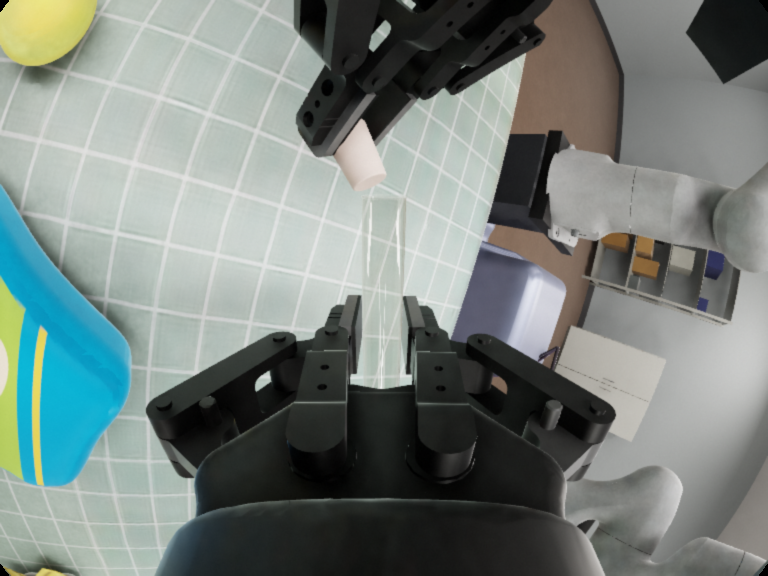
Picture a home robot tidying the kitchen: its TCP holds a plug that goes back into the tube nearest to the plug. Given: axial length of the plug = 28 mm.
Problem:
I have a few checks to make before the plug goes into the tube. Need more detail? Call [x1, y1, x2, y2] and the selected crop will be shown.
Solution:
[310, 90, 430, 210]
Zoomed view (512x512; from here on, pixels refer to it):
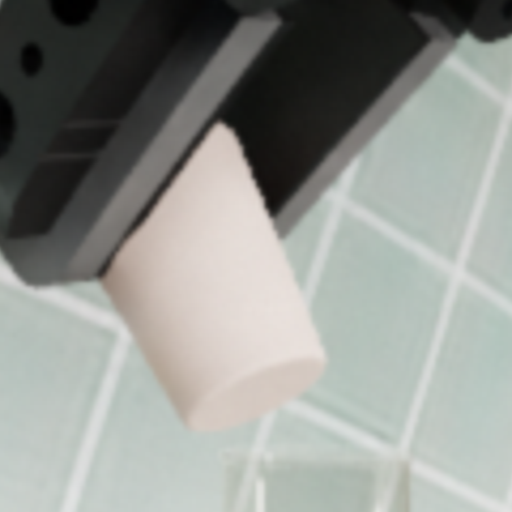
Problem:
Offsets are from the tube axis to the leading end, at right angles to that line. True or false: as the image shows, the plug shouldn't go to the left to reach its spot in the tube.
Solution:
True
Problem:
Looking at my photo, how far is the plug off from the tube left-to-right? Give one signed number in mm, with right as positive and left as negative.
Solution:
-6 mm
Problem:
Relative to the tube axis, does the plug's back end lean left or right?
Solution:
left
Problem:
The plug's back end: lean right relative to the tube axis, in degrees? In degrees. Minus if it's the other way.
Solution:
-25.5
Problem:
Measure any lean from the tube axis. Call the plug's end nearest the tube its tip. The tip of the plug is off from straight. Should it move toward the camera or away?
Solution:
away
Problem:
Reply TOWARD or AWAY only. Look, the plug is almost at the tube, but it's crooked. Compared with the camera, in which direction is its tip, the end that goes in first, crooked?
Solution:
TOWARD
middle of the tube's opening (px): (316, 450)
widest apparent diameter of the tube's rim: 167 px
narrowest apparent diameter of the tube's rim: 9 px
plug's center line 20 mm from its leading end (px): (175, 231)
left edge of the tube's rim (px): (232, 449)
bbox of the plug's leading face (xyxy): [184, 355, 329, 435]
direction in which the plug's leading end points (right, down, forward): [0.42, 0.91, 0.02]
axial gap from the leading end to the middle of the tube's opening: 5 mm
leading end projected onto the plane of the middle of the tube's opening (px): (256, 451)
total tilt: 31.2 degrees
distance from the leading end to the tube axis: 7 mm
